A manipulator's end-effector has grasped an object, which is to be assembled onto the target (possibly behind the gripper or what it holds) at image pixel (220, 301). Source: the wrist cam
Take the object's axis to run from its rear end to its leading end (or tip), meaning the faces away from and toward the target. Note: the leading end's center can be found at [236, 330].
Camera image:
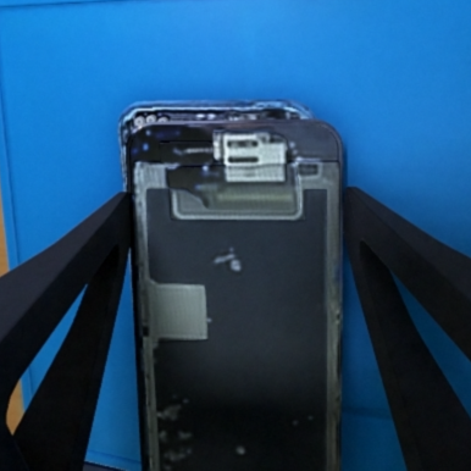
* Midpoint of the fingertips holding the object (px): [235, 206]
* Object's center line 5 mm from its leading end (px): [235, 343]
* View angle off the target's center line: 40°
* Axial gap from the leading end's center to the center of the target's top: 0.008 m
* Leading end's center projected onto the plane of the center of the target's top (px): [239, 313]
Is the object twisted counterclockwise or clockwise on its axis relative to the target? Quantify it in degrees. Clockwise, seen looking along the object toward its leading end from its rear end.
1° clockwise
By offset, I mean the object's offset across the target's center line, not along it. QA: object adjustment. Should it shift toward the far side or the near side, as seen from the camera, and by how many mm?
Near side, 2 mm
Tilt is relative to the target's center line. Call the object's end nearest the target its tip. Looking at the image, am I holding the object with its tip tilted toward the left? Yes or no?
Yes
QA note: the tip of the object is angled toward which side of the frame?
Left
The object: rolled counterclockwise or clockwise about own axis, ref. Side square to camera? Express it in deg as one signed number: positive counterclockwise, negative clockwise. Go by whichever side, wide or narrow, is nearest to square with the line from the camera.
2
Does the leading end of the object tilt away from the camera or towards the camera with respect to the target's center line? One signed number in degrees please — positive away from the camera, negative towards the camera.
3
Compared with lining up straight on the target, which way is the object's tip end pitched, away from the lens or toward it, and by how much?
Away from the lens, 3°
